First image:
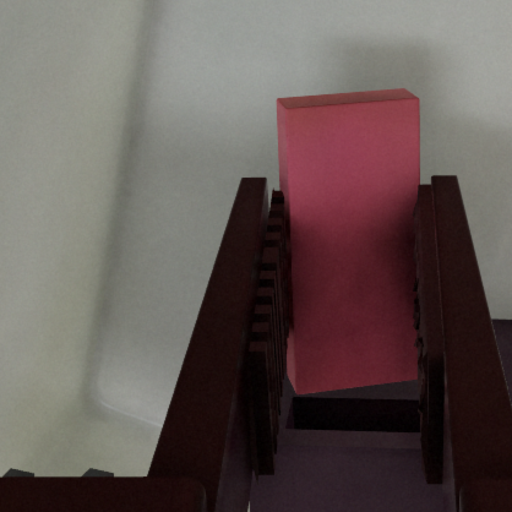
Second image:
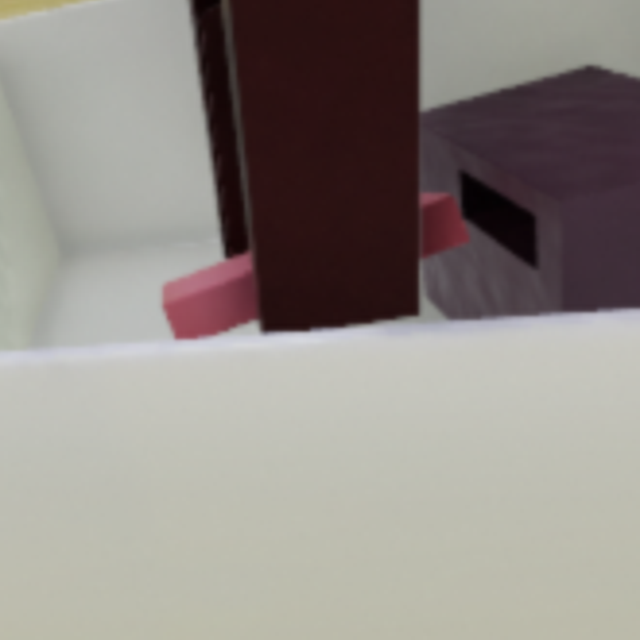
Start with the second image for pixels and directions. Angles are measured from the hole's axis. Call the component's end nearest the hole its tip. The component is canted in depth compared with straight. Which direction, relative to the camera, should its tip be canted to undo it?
Away from the camera

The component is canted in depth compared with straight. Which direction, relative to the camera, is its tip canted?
Toward the camera

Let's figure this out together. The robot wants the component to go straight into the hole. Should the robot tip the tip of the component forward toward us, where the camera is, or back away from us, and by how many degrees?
Back away from us, 4 degrees.

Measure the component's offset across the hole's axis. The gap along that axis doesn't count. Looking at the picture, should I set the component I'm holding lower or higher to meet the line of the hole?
lower

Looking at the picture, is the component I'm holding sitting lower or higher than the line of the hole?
higher

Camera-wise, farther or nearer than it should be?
Nearer

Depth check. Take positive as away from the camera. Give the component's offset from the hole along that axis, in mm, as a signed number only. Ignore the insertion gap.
-1.1

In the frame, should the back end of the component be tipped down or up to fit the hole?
up

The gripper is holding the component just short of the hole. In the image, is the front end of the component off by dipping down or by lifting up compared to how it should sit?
up

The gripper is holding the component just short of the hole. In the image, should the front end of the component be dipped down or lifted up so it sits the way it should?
down
